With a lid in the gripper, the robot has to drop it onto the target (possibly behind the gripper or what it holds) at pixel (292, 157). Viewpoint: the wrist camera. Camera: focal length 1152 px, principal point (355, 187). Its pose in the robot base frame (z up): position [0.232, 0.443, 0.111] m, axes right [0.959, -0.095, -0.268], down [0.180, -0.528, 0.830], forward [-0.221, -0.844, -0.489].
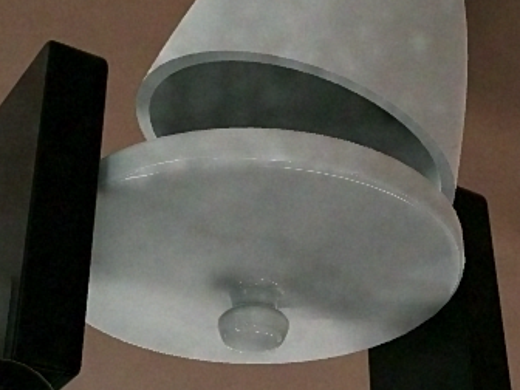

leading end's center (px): (255, 245)
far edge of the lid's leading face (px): (229, 335)
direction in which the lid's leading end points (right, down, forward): [-0.02, -0.84, 0.54]
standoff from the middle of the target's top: 1.38 cm
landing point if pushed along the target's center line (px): (288, 154)
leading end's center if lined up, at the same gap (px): (259, 248)

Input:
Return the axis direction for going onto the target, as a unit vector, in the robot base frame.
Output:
[0.00, 0.00, -1.00]

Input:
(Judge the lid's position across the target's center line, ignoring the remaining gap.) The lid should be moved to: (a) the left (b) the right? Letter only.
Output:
b

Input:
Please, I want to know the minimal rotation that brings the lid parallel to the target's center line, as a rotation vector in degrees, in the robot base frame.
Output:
[1, -17, 0]

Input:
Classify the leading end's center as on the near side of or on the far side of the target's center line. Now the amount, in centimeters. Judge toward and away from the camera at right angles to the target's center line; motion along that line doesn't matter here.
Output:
0.02 cm to the near side

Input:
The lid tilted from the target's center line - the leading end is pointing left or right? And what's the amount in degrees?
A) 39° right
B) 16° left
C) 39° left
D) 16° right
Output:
B

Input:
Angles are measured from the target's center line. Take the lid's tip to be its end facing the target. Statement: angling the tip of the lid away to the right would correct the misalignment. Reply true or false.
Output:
true

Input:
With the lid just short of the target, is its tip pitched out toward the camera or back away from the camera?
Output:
Back away from the camera

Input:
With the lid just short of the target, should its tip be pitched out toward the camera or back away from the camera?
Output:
Out toward the camera

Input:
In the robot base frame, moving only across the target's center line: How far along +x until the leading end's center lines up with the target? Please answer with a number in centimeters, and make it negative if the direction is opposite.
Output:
0.05
